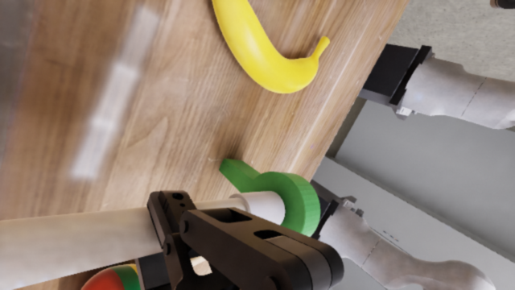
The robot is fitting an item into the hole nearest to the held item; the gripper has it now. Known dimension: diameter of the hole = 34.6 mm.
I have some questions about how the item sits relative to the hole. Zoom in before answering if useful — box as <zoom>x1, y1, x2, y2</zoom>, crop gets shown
<zoom>220, 150, 320, 250</zoom>
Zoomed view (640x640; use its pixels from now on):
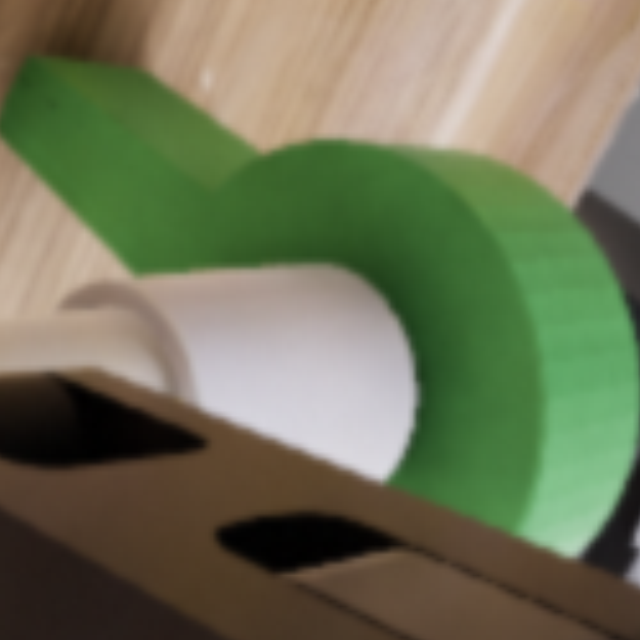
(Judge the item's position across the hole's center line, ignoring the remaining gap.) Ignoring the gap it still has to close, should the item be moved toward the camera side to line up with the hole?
No
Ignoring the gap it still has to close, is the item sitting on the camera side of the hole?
Yes
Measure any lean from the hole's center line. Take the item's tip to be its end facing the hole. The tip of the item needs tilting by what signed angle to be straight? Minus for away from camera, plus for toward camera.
-5.1°
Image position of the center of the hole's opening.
(323, 382)
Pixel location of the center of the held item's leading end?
(325, 379)
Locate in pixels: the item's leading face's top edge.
(306, 265)
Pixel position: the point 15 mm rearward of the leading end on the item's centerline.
(258, 391)
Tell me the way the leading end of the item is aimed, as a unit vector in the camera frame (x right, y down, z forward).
[0.68, 0.10, 0.72]
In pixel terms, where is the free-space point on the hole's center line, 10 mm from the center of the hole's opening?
(285, 388)
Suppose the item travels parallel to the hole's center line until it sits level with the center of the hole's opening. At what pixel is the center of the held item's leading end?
(347, 376)
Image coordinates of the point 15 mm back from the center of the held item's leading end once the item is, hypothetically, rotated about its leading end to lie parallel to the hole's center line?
(265, 389)
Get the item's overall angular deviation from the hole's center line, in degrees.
5.2
